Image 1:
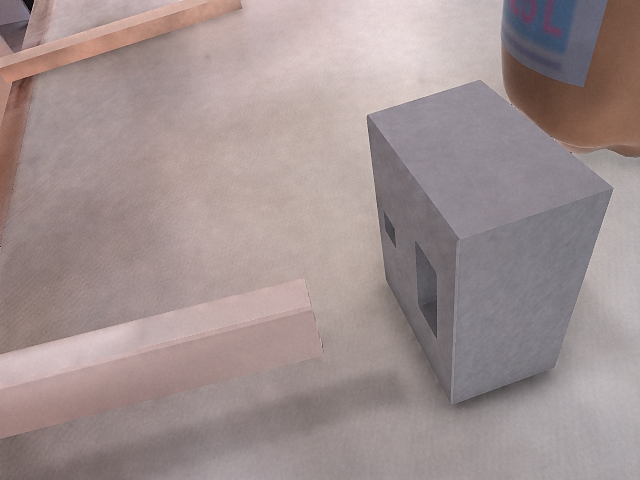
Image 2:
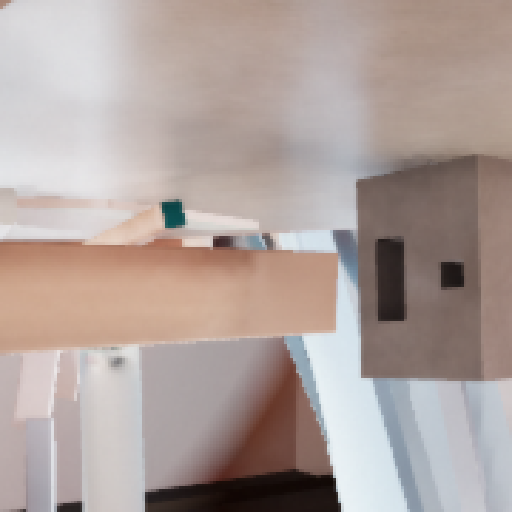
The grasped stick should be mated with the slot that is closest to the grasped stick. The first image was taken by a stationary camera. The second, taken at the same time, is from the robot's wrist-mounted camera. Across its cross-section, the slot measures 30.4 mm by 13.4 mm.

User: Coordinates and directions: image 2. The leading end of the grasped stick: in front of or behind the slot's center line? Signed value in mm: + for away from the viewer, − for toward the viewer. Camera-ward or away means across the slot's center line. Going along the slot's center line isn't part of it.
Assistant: -0.5

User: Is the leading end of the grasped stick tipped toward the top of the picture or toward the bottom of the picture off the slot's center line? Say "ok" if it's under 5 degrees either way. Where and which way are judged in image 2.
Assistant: ok

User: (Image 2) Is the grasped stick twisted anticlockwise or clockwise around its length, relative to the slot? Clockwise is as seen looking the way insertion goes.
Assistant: Clockwise

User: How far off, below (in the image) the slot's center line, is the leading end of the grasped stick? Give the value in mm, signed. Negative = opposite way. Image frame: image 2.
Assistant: +4.6

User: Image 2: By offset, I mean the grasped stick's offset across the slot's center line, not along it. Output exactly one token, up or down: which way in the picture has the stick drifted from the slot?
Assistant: down

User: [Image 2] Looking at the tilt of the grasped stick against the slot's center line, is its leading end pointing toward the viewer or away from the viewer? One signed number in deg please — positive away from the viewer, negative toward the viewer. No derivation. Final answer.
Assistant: +5

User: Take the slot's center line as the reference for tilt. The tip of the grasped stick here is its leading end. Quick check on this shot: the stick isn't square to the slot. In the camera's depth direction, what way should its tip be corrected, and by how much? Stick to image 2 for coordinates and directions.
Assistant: Toward the camera, 5°
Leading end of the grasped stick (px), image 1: (314, 318)
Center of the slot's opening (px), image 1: (426, 291)
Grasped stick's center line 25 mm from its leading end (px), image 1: (225, 341)
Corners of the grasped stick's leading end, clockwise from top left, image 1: (303, 276), (317, 326), (324, 356), (311, 308)
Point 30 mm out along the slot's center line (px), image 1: (326, 325)
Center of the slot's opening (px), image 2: (390, 279)
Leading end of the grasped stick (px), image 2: (326, 291)
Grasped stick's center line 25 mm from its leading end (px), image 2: (274, 292)
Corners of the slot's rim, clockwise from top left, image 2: (375, 239), (403, 235), (405, 321), (378, 322)
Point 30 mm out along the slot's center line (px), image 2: (330, 278)
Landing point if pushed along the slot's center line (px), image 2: (391, 292)
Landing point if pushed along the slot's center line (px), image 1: (425, 280)
